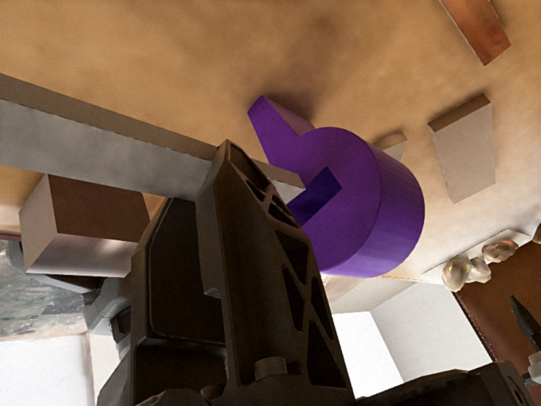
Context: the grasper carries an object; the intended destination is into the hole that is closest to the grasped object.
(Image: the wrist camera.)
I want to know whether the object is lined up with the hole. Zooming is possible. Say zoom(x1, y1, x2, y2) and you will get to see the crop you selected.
zoom(110, 70, 410, 370)
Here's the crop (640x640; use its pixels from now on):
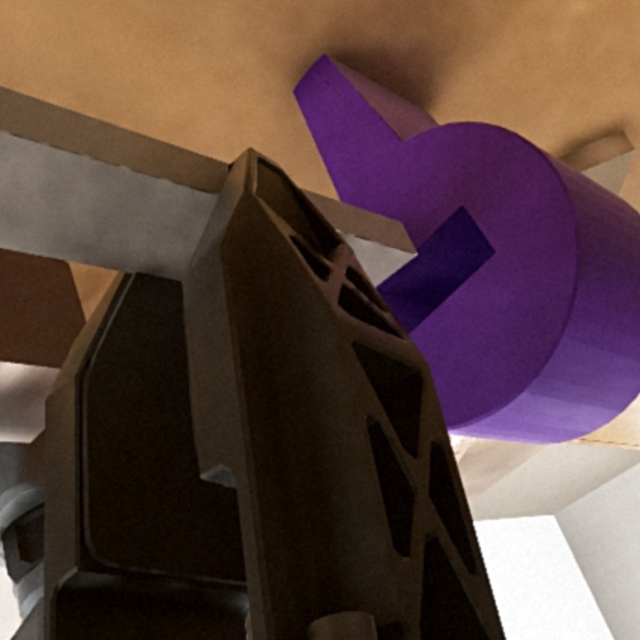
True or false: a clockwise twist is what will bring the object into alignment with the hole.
False
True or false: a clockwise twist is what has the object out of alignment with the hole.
True
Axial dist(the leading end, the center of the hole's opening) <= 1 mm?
No
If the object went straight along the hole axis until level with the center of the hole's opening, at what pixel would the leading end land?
(405, 280)
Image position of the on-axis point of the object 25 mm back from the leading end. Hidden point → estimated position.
(282, 244)
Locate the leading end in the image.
(370, 269)
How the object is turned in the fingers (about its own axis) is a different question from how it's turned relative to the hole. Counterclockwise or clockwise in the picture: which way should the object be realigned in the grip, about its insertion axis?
clockwise
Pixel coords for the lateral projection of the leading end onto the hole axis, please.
(398, 260)
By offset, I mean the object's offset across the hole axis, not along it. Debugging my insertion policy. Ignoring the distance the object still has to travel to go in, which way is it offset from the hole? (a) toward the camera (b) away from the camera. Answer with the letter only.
b
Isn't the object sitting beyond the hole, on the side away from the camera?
Yes
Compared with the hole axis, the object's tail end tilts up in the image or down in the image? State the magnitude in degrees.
Down, 1 degree
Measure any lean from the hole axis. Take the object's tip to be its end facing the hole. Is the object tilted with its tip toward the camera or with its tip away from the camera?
It's tilted 4° with its tip away from the camera.
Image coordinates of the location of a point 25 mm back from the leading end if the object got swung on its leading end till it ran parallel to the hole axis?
(276, 238)
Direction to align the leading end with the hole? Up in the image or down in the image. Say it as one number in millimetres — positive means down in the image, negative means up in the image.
-3.1
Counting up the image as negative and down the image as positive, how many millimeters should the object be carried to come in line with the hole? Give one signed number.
-3.1 mm
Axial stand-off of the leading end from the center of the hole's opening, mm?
10.7 mm
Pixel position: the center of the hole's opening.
(432, 272)
